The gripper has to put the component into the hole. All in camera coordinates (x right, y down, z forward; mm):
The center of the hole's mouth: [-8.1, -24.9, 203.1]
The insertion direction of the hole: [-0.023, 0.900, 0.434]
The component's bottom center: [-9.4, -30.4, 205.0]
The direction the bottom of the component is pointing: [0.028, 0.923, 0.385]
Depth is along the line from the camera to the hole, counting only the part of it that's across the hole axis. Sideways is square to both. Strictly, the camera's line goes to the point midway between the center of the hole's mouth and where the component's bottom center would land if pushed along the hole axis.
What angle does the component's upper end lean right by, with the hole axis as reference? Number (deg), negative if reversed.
-3
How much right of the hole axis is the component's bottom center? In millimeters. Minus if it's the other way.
-1.3
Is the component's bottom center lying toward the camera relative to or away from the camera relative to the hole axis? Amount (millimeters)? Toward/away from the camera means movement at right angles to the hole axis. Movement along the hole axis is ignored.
Away, 4.2 mm
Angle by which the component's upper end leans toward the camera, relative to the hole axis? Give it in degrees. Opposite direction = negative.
-3
